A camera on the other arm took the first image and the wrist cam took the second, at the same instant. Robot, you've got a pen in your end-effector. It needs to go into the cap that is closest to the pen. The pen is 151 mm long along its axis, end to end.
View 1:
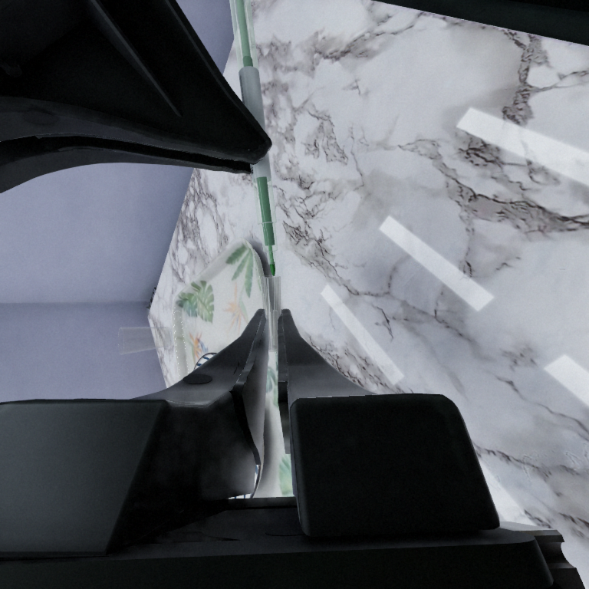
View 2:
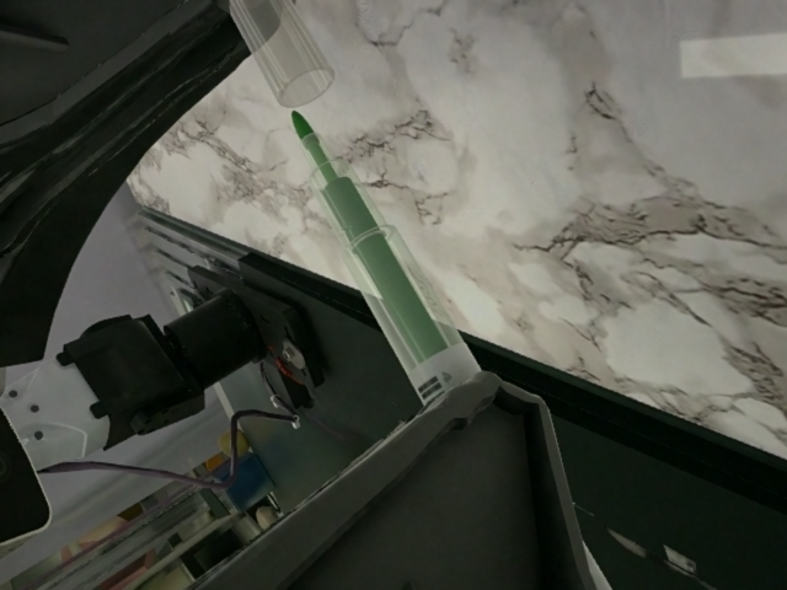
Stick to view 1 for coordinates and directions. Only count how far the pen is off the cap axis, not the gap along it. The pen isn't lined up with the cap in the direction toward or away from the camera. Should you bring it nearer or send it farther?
Farther
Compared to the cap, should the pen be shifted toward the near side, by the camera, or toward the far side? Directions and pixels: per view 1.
Toward the far side, 5 mm.
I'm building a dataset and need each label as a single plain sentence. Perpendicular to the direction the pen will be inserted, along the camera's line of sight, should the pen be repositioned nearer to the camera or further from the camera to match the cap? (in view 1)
It should be repositioned further from the camera.
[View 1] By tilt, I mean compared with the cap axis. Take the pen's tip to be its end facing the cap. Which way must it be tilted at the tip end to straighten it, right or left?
left
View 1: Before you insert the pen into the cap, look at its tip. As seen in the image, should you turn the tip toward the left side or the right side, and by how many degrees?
The left side, 6 degrees
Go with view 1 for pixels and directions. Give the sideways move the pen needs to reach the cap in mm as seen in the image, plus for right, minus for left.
-1 mm
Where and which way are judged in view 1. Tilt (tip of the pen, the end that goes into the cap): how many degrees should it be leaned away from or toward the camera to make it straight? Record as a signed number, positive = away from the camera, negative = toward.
3°
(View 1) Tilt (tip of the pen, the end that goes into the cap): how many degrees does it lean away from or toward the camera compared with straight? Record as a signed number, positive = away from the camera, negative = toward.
-3°
